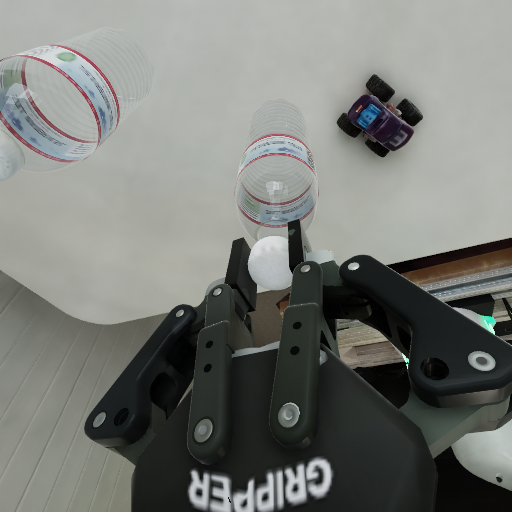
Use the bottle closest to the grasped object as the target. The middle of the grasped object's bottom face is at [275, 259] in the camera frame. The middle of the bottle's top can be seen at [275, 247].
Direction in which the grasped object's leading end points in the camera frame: [0.14, -0.46, 0.88]
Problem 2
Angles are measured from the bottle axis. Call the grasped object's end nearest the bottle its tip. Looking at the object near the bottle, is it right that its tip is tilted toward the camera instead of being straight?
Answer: No
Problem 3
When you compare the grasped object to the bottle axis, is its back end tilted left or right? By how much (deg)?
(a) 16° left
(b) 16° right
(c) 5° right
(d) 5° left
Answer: d
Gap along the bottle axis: 19 mm
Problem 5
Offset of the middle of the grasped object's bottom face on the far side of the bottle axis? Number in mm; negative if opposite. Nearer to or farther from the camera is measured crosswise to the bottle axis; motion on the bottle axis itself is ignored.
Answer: -9
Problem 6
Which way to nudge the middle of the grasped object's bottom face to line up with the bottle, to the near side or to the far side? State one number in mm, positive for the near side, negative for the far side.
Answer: -9
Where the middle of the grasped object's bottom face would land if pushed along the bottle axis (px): [275, 236]
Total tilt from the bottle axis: 18°
